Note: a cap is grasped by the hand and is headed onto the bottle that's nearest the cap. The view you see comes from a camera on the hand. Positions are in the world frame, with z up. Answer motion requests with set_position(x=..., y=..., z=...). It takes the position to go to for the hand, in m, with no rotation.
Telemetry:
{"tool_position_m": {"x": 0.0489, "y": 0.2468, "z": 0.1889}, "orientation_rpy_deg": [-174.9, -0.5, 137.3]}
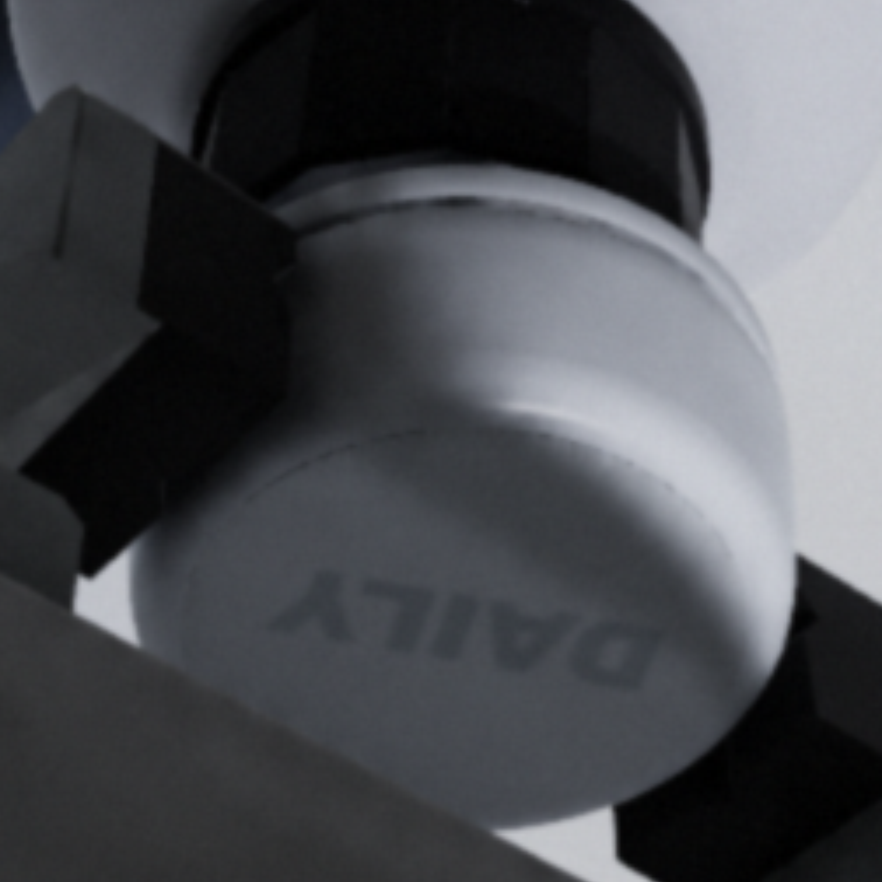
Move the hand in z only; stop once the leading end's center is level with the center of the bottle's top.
set_position(x=0.0489, y=0.2468, z=0.1818)
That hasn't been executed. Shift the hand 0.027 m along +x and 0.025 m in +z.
set_position(x=0.0759, y=0.2468, z=0.2139)
